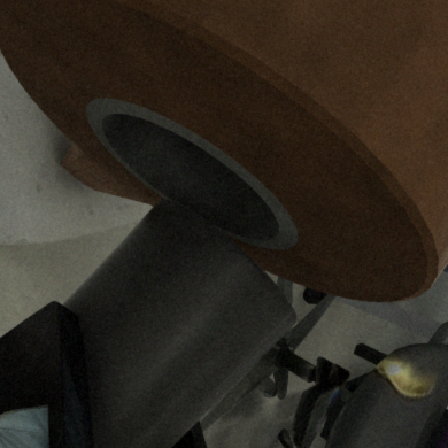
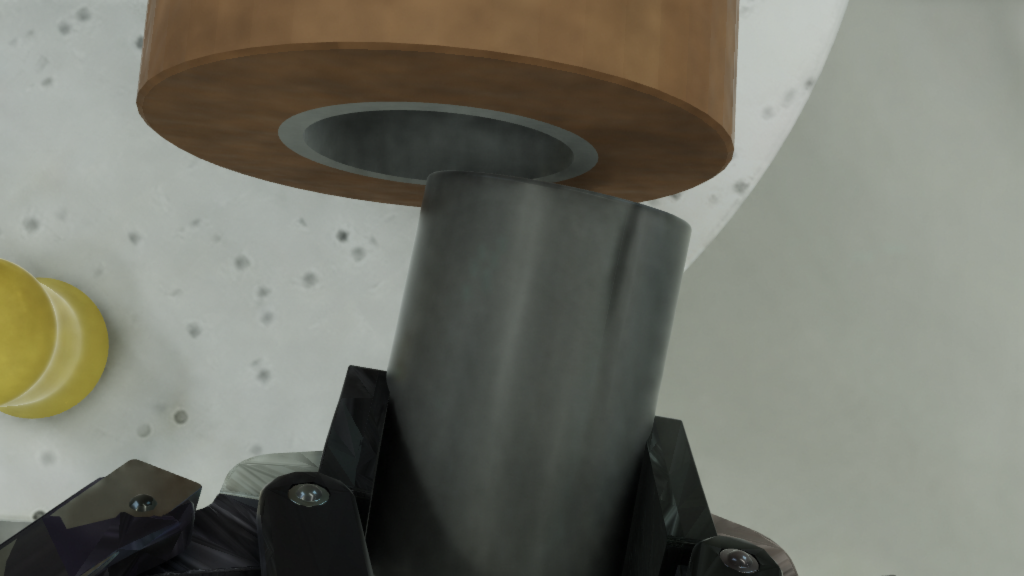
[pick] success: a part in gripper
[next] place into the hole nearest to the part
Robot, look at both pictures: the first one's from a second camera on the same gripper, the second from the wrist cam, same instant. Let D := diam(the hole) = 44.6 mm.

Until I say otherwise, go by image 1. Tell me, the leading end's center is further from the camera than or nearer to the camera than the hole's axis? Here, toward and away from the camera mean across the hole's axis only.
Further
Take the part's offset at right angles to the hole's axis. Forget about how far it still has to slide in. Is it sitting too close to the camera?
No
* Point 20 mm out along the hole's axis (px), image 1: [136, 260]
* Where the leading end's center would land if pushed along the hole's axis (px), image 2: [562, 154]
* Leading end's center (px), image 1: [225, 260]
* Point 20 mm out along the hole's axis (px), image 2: [430, 270]
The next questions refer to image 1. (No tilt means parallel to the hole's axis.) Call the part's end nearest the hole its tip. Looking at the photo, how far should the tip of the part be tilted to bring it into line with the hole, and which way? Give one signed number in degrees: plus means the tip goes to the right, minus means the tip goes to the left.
-10.0°
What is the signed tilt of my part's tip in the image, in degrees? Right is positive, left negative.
10.0°
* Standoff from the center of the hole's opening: 7.7 mm
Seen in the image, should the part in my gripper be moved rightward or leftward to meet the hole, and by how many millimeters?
Leftward, 17.3 mm
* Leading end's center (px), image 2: [559, 201]
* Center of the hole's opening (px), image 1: [186, 183]
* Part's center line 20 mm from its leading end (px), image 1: [168, 319]
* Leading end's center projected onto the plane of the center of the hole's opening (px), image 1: [243, 233]
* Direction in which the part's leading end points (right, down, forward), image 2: [0.20, -0.98, 0.03]
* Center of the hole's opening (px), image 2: [439, 150]
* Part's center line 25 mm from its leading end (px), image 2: [529, 352]
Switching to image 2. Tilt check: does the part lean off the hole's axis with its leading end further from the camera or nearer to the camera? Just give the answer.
Nearer
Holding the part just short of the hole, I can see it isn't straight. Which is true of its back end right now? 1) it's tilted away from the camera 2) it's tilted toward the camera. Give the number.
1
